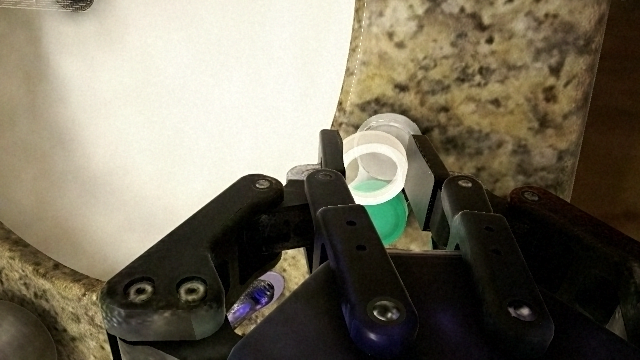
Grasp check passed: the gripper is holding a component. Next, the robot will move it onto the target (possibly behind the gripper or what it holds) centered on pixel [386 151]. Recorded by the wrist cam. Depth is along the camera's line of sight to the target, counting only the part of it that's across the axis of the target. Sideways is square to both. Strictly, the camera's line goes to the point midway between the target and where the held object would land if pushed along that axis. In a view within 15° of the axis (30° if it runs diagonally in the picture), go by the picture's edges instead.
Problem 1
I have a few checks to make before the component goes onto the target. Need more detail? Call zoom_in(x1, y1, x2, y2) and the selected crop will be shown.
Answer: zoom_in(300, 80, 440, 220)
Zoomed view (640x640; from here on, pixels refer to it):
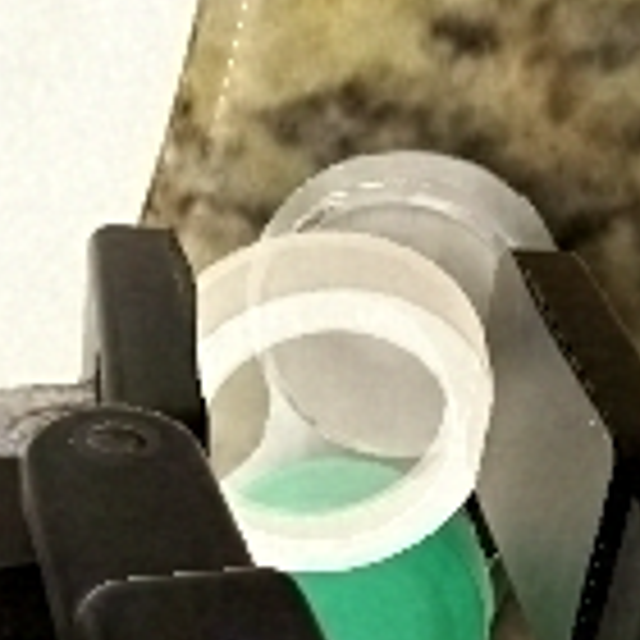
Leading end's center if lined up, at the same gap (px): (371, 377)
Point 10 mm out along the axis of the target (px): (378, 362)
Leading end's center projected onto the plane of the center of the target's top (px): (338, 335)
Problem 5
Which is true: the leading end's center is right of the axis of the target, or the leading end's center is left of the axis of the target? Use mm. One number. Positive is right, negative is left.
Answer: -4
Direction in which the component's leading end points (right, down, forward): [-0.03, -0.57, 0.82]
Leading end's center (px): (312, 385)
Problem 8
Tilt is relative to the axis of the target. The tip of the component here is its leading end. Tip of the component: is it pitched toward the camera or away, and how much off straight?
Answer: Toward, 5°
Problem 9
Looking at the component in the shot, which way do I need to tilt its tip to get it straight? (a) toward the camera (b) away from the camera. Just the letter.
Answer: b
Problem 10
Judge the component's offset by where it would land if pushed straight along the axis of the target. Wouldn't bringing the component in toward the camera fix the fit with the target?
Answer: Yes
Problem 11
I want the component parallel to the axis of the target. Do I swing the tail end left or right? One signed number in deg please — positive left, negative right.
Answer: 21
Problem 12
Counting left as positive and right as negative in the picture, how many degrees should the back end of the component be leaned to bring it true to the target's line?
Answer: 21°
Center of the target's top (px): (394, 328)
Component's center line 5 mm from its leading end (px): (319, 415)
